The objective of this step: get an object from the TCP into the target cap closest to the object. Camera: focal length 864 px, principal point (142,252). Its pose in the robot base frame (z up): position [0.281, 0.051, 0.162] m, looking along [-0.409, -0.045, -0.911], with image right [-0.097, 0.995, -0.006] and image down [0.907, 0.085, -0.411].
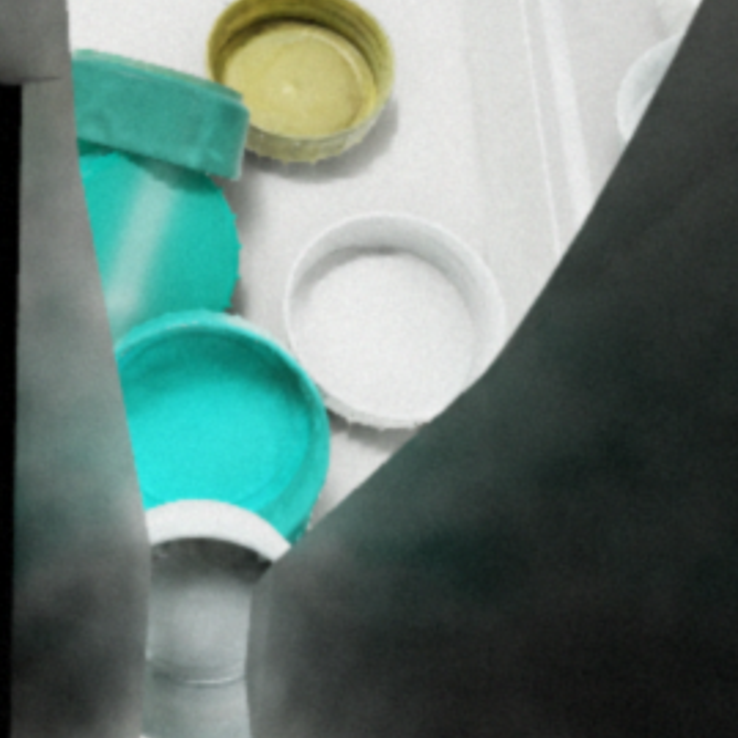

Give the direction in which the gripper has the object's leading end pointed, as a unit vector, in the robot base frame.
[-0.59, 0.01, -0.81]
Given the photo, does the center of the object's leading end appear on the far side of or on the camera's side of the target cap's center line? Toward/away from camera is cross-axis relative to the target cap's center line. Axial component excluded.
Far side
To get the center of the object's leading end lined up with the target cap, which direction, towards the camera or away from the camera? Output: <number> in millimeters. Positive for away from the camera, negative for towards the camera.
-5.0
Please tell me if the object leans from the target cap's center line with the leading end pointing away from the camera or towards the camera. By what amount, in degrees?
0°
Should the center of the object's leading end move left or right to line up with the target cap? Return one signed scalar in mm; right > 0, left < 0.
-0.1
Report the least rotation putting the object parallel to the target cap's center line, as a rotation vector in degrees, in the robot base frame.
[0, 0, 0]
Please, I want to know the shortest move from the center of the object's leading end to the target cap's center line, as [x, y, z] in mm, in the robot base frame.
[-4.0, -0.5, 3.0]
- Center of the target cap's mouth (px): (198,449)
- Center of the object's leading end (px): (199,591)
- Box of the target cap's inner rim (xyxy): [75, 328, 324, 564]
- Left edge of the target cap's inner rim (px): (72,447)
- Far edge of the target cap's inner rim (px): (198,564)
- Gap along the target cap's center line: 29.5 mm
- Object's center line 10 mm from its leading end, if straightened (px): (199,644)
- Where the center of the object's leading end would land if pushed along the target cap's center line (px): (199,479)
